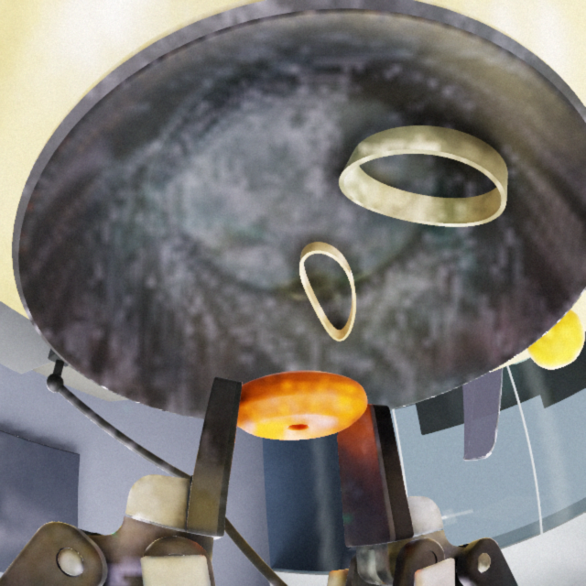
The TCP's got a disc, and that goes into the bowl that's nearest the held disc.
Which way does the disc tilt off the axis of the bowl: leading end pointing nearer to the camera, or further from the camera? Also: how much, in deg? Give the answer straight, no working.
7° further
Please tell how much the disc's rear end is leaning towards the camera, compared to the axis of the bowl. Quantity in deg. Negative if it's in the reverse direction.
7
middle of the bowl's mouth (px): x=337, y=373
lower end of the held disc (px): x=297, y=390
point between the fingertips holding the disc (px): x=297, y=407
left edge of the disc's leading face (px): x=242, y=394
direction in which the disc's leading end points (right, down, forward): [-0.05, -0.74, 0.67]
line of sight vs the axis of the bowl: 72°
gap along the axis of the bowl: 0.4 cm
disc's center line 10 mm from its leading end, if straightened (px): x=299, y=424
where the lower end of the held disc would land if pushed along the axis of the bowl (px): x=296, y=377
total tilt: 7°
